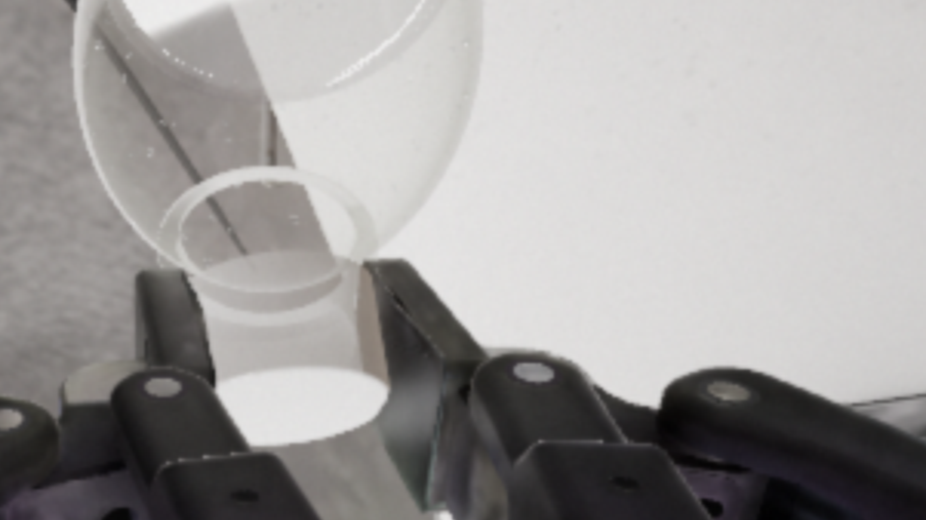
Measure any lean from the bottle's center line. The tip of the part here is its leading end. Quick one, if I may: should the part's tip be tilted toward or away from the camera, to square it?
Away
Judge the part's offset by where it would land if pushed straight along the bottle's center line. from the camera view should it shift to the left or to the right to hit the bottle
to the left
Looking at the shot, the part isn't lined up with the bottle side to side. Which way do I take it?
Left
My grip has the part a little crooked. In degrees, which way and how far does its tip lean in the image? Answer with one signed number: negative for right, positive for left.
7°
